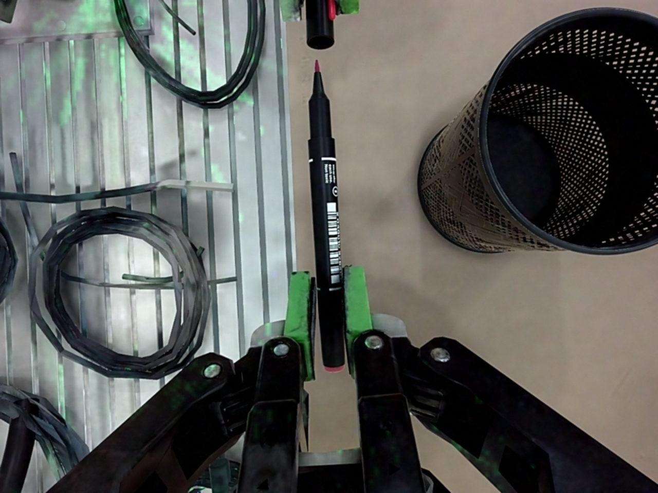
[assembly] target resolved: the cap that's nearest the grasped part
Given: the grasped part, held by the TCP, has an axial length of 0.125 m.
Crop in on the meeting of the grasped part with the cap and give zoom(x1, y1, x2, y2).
zoom(250, 0, 380, 130)
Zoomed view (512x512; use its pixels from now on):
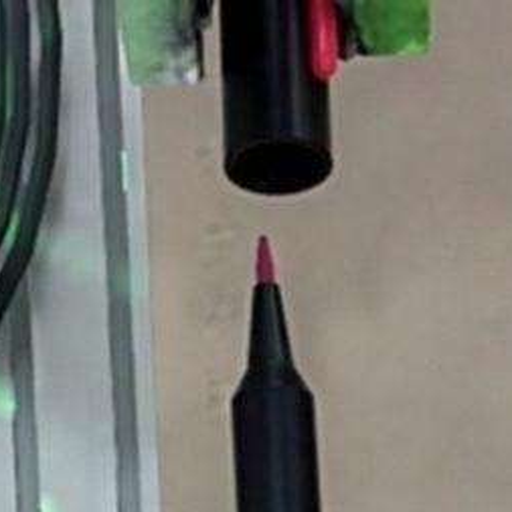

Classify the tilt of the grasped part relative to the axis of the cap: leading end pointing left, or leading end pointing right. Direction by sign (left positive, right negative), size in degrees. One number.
1.2

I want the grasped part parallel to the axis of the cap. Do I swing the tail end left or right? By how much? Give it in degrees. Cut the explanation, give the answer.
left, 1.2°

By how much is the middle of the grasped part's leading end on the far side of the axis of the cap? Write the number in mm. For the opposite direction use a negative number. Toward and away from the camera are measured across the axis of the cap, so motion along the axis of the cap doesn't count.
2

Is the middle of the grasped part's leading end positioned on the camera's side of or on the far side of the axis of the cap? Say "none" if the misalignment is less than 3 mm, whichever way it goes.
none

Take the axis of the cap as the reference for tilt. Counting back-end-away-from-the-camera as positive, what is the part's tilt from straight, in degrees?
4.3 degrees

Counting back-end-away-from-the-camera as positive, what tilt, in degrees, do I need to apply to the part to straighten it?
-4.3 degrees

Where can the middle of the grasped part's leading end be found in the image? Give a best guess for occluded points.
(263, 234)

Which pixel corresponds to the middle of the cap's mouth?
(278, 167)

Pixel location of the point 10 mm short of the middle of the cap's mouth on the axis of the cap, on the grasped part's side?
(282, 269)

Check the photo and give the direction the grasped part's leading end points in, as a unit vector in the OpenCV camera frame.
[-0.06, -1.00, -0.07]

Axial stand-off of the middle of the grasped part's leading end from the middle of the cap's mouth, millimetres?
6 mm

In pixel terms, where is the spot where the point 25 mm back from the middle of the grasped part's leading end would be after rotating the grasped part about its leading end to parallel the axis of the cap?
(272, 486)

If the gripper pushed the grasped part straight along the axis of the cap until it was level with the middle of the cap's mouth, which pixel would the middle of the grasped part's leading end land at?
(260, 178)
